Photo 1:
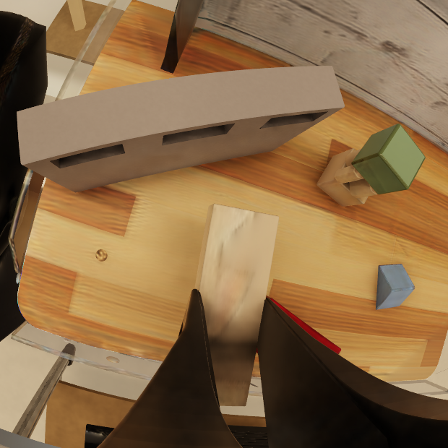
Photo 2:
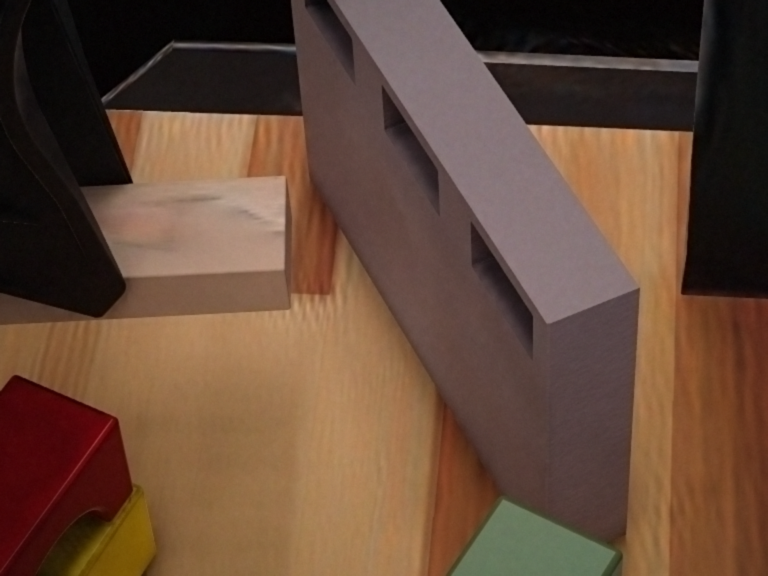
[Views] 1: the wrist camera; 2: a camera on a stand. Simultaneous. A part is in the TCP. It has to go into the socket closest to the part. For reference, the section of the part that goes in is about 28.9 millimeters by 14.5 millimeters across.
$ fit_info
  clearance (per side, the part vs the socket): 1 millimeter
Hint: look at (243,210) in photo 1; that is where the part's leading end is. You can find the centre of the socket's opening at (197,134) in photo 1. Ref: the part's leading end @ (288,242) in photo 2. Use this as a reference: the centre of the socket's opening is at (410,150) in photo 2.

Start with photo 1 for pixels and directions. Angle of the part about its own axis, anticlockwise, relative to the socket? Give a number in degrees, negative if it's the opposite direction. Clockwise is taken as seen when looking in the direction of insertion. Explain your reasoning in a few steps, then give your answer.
Across its leading end, its midline runs from (211,204) to (274,216)
Matched to the socket, that would run from (211,204) to (273,216)
So it's rolled about 2° anticlockwise
So: 2
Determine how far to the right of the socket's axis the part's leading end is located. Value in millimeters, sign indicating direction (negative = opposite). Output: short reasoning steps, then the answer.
Leading end at (243,210), socket at (197,134)
Gap along the axis ≈ 36.6 mm
Pushed straight in, it lands at (224,130)
Its miss has a component of 27.2 px to the right
Scale that way ≈ 2.28 px/mm
Offset = 27.2 / 2.28 = 11.9 mm
So: 11.9
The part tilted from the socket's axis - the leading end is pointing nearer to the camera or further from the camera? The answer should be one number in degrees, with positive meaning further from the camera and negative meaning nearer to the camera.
5
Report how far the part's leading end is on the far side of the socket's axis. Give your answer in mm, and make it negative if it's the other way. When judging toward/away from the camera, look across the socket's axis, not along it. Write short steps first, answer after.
Photo 1: leading end at (243,210), socket at (197,134)
Photo 2: leading end at (288,242), socket at (410,150)
Let g be the gap along the axis, d the offset away from photo 1's camera, and s the offset to the right in photo 1
s ≈ 11.9 mm
In photo 1 it looks 36.2 mm out along the axis: 0.97 g + 0.25 d - 0.01 s = 36.2
In photo 2 it looks 9.9 mm across the axis (down is positive): 0.81 d + 0.58 s = 9.9
Solving: g = 36.5 mm, d = 3.7 mm
So: 3.7
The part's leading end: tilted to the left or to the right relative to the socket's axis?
Right
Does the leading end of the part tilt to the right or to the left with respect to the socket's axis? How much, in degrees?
Right, 23°
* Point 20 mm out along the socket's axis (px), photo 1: (207,178)
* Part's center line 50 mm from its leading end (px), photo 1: (224,322)
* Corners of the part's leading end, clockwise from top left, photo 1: (208,205), (213,202), (279,215), (268,216)
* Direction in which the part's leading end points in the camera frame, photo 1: [0.17, -0.98, 0.11]
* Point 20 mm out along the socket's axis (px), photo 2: (332,179)
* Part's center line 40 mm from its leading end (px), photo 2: (114,251)
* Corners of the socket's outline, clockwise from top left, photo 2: (381,83), (438,170), (440,217), (384,131)
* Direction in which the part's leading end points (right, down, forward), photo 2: [1.00, -0.05, -0.04]
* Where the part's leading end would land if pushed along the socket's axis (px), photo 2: (433,187)
